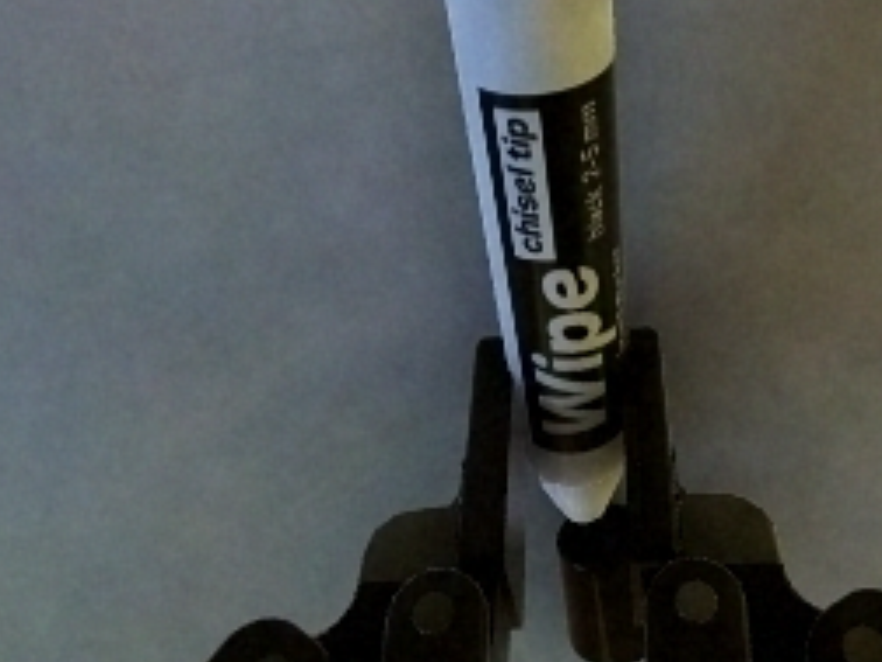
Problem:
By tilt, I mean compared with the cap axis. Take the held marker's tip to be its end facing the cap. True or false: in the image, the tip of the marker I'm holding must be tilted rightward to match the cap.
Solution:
True
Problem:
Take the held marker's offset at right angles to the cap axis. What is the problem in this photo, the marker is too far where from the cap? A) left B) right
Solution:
A
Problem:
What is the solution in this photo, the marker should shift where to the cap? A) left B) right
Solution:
B
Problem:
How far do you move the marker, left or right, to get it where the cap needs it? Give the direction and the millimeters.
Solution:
1.7 mm right
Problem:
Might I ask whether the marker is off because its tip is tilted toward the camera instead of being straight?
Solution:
No
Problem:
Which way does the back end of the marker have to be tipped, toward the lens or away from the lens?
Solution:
Away from the lens
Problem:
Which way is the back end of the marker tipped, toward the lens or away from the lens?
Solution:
Toward the lens
